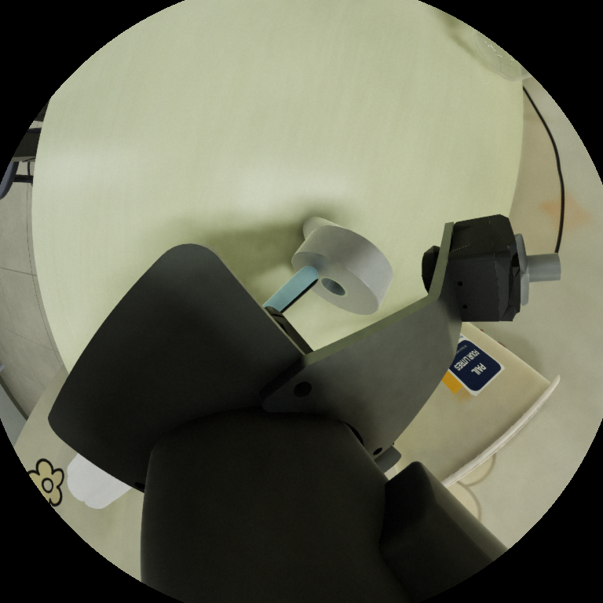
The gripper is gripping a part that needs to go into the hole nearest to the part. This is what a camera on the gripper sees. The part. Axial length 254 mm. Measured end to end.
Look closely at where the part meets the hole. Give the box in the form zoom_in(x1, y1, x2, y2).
zoom_in(260, 210, 400, 350)
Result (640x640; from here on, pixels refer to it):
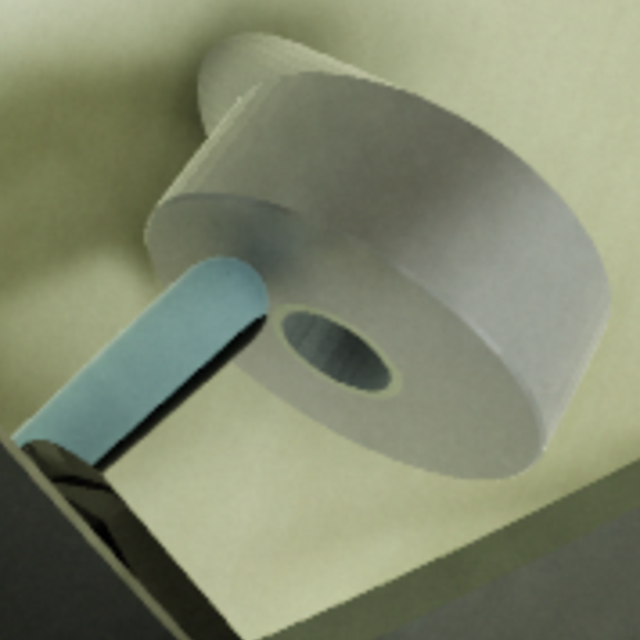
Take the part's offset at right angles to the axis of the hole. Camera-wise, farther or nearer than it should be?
Nearer
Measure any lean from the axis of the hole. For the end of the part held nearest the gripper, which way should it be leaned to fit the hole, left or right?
right
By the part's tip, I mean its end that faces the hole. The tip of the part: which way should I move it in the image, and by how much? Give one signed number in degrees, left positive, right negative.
13°
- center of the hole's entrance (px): (335,352)
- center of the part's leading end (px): (253,275)
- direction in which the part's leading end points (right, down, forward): [0.71, -0.65, 0.27]
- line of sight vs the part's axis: 66 degrees
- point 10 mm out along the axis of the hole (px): (300,406)
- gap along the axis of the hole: 1 mm
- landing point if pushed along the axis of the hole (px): (257,269)
